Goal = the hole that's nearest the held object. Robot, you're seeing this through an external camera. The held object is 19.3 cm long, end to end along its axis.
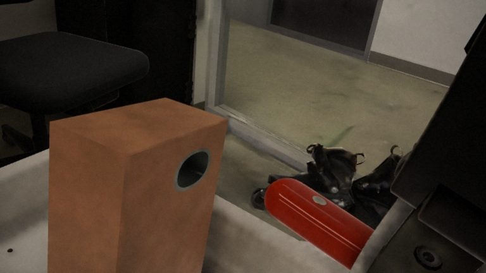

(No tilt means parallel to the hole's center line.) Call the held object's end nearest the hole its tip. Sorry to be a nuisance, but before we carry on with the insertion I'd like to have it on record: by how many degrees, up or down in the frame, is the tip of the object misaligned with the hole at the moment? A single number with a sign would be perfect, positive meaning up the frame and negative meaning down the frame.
+11.3°

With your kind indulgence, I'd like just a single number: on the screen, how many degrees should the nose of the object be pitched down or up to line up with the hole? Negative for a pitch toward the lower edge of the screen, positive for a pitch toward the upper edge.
-11.3°

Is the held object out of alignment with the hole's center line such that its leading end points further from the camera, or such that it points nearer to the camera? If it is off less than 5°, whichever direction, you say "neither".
neither
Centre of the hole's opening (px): (193, 169)
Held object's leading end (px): (270, 187)
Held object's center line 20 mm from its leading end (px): (321, 221)
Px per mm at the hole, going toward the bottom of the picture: 2.8
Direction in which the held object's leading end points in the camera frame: [-0.75, -0.47, 0.46]
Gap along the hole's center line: 29 mm
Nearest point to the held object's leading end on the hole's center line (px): (265, 199)
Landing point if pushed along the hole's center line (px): (197, 158)
